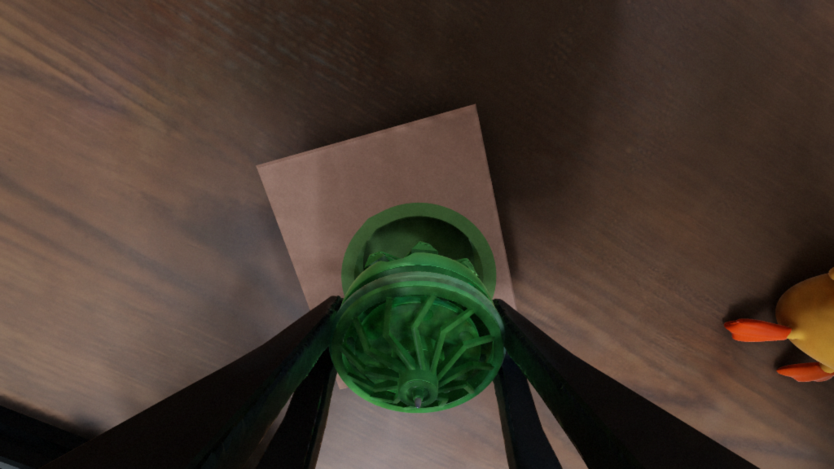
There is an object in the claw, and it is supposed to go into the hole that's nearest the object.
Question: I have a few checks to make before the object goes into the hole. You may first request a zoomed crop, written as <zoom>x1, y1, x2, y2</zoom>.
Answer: <zoom>310, 139, 640, 469</zoom>
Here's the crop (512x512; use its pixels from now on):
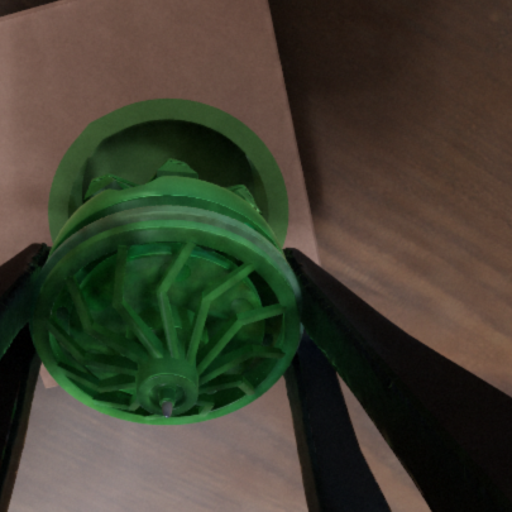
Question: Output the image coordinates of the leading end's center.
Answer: (165, 254)
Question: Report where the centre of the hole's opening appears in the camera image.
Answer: (167, 218)
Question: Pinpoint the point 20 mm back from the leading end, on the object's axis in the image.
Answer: (166, 321)
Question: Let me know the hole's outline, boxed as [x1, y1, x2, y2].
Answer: [68, 119, 268, 308]
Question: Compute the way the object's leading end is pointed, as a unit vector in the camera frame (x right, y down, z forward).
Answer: [0.00, -0.41, 0.91]
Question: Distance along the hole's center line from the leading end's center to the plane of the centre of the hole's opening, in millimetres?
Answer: 12.8 mm
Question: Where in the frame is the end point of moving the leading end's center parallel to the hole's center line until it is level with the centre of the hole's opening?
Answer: (166, 232)
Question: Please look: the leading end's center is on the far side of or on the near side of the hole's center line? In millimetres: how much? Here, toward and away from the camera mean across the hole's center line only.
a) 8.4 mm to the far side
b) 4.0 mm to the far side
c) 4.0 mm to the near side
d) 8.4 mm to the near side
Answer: b
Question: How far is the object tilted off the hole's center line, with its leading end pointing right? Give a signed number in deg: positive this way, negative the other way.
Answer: -1
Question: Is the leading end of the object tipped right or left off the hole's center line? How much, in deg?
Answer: 1 deg left
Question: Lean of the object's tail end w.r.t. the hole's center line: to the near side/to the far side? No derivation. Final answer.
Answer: Far side
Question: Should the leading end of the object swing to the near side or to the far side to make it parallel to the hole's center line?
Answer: Far side
